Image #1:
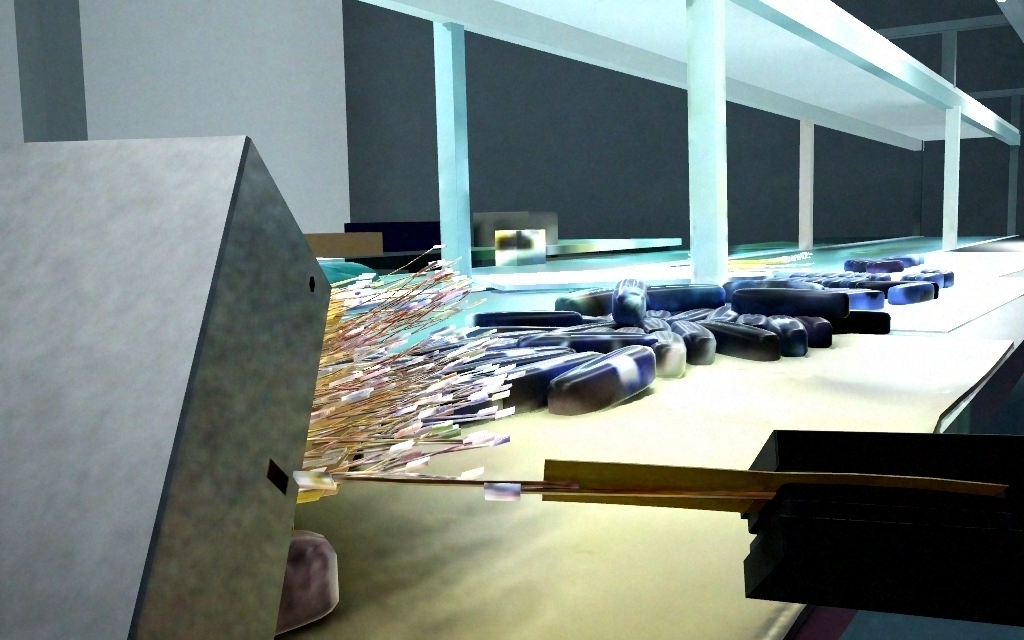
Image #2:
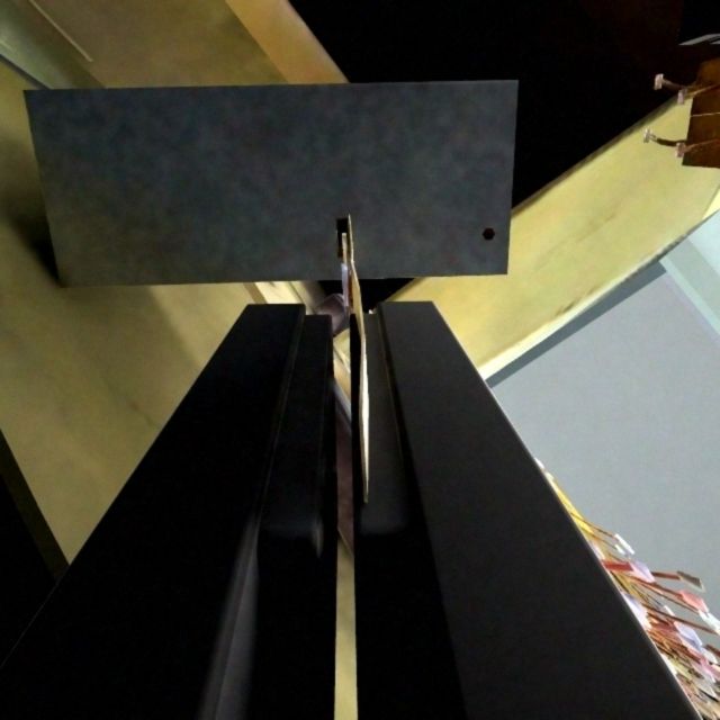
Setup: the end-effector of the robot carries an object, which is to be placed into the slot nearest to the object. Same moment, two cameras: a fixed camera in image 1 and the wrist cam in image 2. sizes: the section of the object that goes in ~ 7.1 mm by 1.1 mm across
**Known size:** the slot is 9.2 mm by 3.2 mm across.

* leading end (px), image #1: (297, 479)
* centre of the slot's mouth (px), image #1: (278, 477)
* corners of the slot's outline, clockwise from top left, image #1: (270, 459), (288, 477), (285, 494), (267, 477)
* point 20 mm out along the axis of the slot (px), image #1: (393, 478)
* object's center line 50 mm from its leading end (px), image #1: (588, 490)
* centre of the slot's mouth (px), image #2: (343, 238)
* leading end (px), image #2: (344, 246)
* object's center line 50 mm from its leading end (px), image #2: (348, 298)
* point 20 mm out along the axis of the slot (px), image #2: (344, 244)
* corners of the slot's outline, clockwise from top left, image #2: (336, 220), (348, 219), (350, 255), (337, 256)
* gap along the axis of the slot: 2.7 mm
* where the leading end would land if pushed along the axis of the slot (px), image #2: (344, 245)
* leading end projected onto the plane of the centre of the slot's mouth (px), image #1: (282, 479)
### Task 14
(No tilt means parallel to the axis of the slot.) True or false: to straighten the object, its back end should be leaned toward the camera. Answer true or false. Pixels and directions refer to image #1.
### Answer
true
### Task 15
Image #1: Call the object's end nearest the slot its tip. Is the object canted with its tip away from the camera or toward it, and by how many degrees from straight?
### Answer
Tip toward the camera, 5°
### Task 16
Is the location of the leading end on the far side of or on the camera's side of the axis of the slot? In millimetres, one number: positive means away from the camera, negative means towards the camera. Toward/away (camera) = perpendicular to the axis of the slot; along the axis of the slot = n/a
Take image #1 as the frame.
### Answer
2.0
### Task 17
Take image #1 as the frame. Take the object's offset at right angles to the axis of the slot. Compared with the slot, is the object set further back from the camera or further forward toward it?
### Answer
Further back
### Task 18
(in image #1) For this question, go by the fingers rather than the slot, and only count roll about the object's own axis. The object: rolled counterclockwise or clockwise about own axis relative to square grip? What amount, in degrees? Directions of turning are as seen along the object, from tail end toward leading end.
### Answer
counterclockwise, 2 degrees
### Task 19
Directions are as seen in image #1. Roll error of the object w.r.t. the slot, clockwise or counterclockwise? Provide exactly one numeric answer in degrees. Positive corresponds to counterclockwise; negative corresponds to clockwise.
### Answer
2
